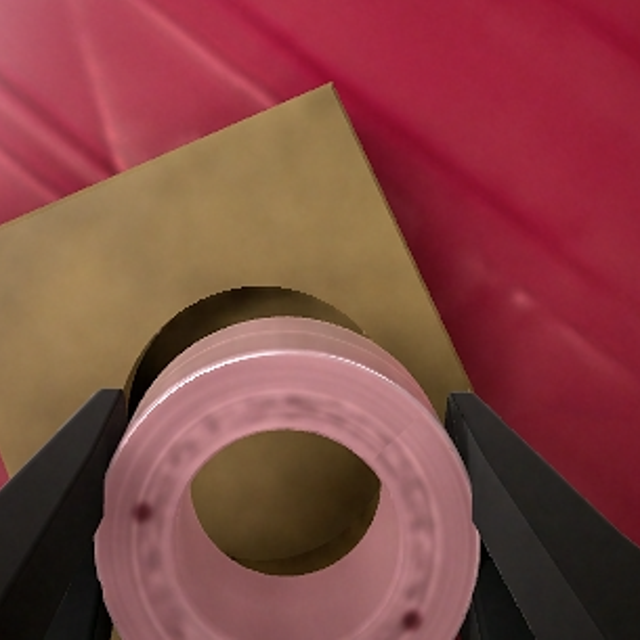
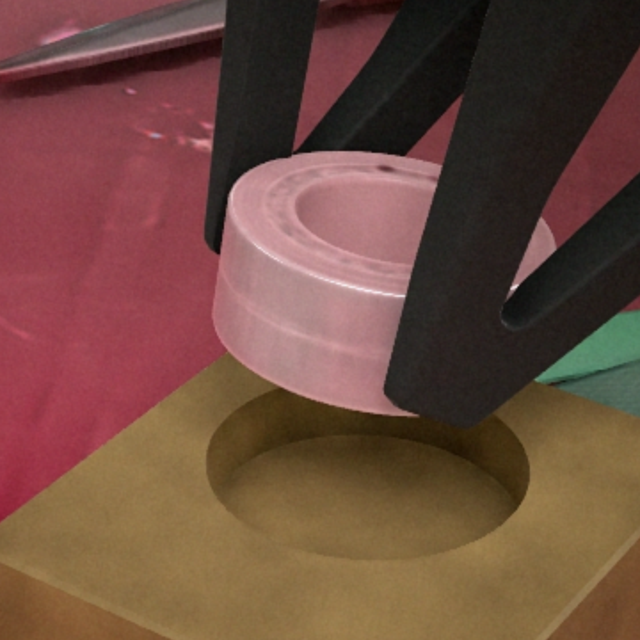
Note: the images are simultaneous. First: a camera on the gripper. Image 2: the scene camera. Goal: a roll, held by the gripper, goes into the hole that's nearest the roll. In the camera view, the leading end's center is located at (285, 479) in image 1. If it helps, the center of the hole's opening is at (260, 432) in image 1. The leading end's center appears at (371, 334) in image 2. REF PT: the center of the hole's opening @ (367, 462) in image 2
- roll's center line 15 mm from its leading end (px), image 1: (286, 536)
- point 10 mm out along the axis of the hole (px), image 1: (260, 448)
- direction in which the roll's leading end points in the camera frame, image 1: [0.02, -0.01, 1.00]
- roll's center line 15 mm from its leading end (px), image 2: (390, 229)
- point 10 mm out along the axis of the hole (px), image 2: (370, 398)
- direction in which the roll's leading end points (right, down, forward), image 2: [-0.13, 0.87, 0.48]
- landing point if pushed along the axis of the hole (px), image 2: (366, 446)
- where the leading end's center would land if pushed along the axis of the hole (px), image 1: (282, 447)
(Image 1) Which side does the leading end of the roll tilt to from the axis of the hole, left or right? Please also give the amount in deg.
right, 1 degree
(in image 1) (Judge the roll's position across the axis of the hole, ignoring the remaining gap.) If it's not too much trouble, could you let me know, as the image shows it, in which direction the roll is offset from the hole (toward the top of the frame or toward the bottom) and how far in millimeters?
Toward the bottom of the frame, 2 mm
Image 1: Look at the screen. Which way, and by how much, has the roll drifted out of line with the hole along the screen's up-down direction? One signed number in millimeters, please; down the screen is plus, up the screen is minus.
+2 mm
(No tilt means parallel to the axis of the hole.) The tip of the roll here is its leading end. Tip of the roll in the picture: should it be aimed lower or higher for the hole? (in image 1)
lower
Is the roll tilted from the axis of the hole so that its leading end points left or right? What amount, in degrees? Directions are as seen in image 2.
left, 7 degrees
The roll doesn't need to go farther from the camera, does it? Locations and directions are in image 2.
No, it doesn't.
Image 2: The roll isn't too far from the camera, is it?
Yes, it is.
